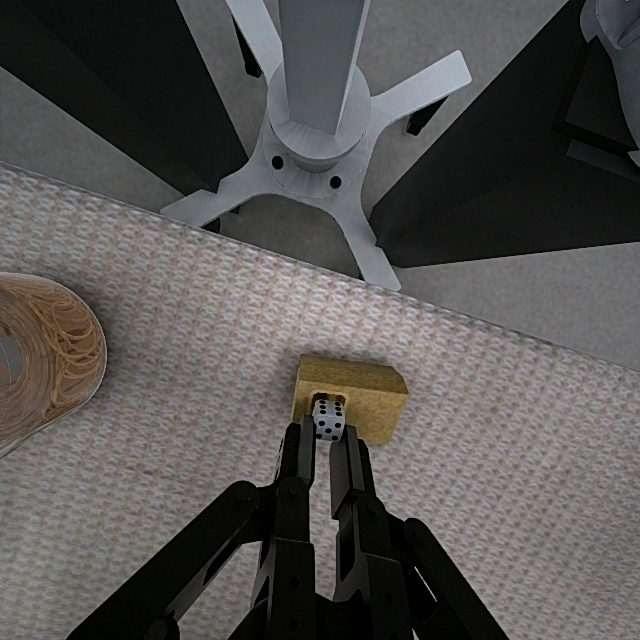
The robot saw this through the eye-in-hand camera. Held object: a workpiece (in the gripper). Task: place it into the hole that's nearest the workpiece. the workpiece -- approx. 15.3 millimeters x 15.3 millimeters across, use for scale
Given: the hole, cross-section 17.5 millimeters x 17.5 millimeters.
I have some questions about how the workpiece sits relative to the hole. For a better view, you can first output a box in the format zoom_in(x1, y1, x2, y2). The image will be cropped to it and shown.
zoom_in(280, 370, 380, 470)
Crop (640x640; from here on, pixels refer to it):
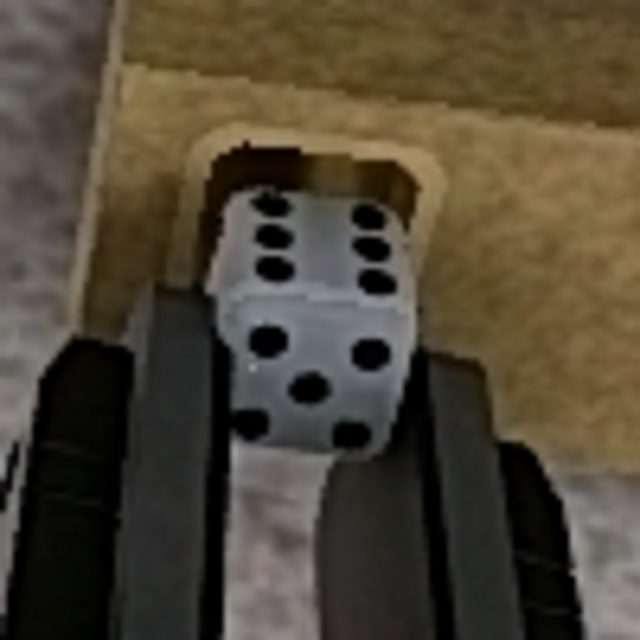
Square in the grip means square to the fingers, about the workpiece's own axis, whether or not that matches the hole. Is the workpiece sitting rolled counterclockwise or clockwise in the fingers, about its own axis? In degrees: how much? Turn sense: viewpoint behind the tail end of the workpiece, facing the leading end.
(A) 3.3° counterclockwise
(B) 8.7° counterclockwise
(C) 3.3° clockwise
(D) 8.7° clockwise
B
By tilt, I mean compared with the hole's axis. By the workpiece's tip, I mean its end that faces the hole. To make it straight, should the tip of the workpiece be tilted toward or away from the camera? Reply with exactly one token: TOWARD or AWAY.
TOWARD
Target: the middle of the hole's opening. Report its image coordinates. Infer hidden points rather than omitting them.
[303, 230]
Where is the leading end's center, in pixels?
[301, 258]
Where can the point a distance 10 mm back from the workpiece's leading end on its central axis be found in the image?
[306, 341]
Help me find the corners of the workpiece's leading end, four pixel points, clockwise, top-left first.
[228, 174], [405, 197], [371, 340], [199, 318]
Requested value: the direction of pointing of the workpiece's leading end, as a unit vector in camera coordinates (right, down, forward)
[-0.02, -0.38, 0.93]
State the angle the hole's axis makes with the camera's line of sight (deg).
45.2
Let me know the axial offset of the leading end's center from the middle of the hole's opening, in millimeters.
3
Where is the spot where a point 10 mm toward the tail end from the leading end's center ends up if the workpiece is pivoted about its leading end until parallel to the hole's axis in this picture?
[304, 354]
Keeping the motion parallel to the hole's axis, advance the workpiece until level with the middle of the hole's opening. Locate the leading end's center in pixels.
[300, 231]
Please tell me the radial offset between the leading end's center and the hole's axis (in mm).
0
